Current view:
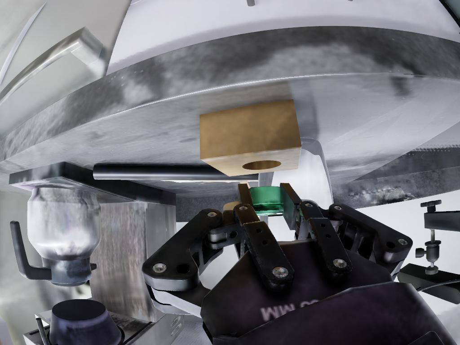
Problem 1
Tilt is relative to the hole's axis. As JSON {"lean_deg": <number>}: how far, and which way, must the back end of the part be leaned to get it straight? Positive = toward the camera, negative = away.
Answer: {"lean_deg": -3}
